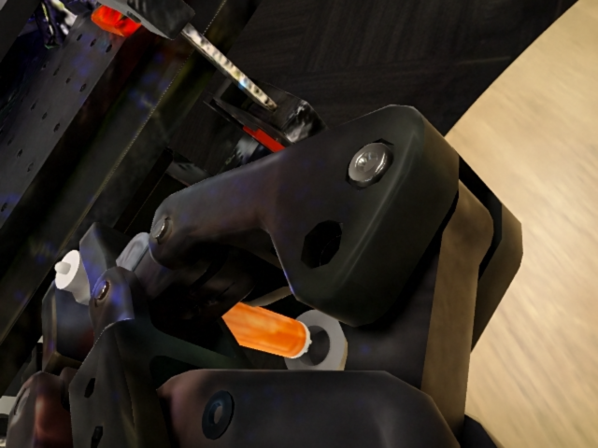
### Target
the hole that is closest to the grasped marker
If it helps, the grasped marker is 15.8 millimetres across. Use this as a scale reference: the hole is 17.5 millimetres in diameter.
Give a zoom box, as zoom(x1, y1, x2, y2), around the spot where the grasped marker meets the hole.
zoom(230, 250, 390, 410)
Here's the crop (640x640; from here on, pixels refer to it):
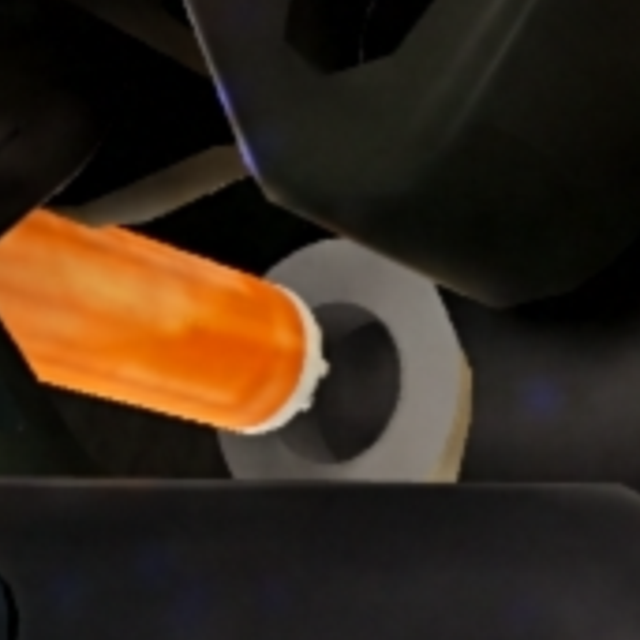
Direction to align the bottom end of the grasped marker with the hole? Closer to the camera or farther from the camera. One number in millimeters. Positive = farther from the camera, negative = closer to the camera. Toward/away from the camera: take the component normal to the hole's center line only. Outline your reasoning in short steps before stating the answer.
Leading end at [285, 366], hole at [332, 381]
Gap along the axis ≈ 1.6 mm
Pushed straight in, it lands at [292, 368]
Its miss has a component of 41.3 px farther from the camera
Scale that way ≈ 7.56 px/mm
Offset = 41.3 / 7.56 = 5.5 mm
Answer: -5.5
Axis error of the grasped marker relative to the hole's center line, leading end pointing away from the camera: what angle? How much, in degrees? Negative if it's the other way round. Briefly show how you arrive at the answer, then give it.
Leading end at [285, 366]
30 mm back along its center line: [110, 311]
If it were straight, that would be at [117, 313]
The difference has a component of 7.9 px farther from the camera
At about 7.76 px/mm, that's 7.9 / 7.76 = 1.0 mm
Its rear end leans asin(1.0 / 30) = 2° that way, so its leading end points closer to the camera
Answer: -2
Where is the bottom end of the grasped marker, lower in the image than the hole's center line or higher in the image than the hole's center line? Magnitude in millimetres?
0.1 mm higher
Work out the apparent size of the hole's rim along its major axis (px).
165
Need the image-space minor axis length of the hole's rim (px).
133
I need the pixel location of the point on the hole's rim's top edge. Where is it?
[354, 303]
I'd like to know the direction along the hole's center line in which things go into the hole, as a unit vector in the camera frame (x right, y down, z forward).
[0.55, 0.37, 0.75]
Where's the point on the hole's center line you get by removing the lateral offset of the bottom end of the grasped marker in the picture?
[324, 379]
